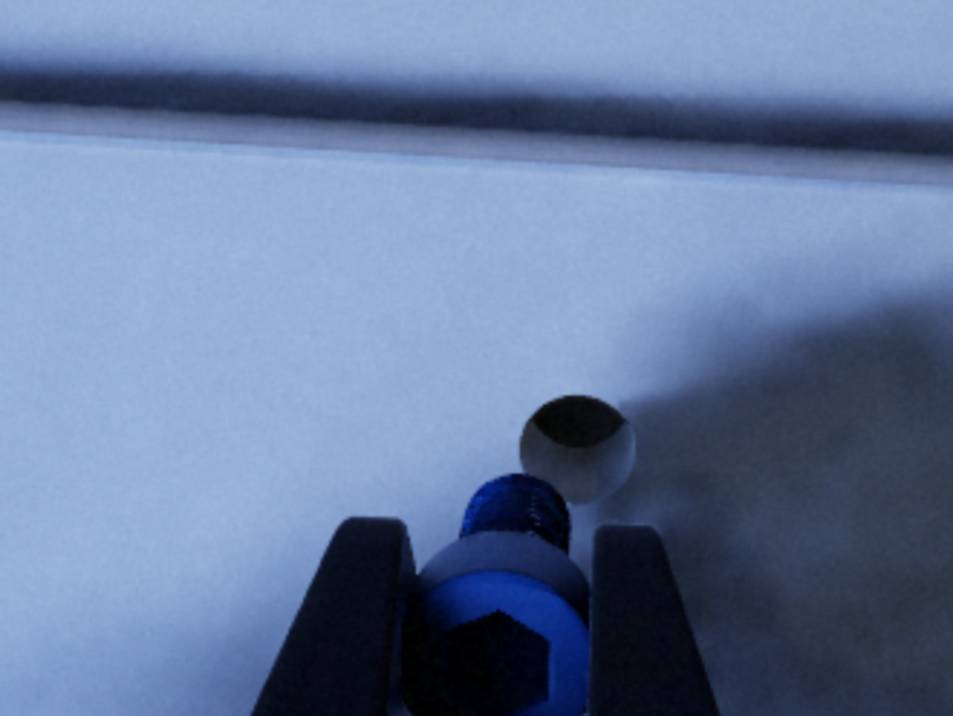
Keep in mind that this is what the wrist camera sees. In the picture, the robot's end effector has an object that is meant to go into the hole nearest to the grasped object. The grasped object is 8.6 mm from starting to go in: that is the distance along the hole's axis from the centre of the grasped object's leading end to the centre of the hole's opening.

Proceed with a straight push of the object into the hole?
Not yet. Swing the object's rear end 3 deg farther from the camera, pivoting on its leading end. Move the object 4.2 mm right and 3.1 mm closer to the camera. Then slide it straight in.
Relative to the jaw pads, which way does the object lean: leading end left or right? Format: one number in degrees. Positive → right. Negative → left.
0
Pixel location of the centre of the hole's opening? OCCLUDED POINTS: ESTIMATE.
(577, 450)
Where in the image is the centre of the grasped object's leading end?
(517, 522)
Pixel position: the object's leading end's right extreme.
(570, 526)
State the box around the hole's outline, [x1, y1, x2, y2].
[520, 396, 634, 503]
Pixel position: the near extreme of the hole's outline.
(581, 396)
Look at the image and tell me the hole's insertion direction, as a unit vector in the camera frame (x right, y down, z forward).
[0.03, -0.32, 0.95]
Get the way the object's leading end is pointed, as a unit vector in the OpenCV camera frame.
[0.04, -0.28, 0.96]
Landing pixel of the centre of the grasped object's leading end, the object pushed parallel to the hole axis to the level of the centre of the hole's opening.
(521, 483)
